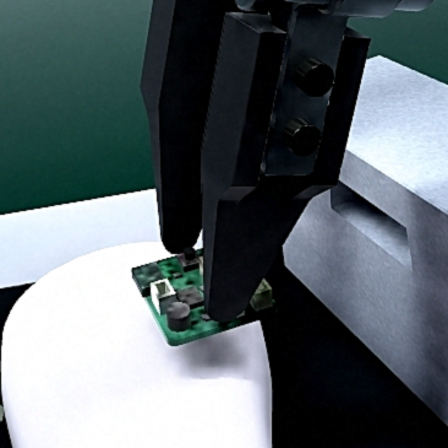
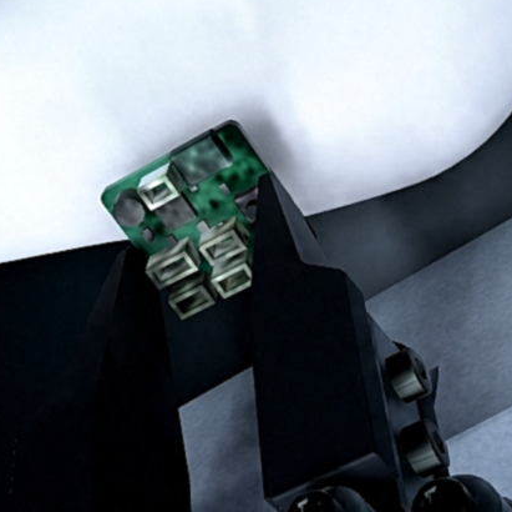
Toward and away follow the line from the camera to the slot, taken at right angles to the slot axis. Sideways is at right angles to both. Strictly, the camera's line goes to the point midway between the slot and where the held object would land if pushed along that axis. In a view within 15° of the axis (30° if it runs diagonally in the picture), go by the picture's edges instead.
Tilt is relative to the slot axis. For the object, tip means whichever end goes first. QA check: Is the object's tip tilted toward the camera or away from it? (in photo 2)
The tip is tilted 4.7° away from the camera.
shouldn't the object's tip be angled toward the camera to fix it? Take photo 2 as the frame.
yes
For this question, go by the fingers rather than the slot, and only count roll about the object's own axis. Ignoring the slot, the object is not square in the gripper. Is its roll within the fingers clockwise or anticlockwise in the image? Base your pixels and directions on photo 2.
Clockwise
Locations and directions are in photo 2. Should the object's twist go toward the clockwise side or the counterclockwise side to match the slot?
counterclockwise
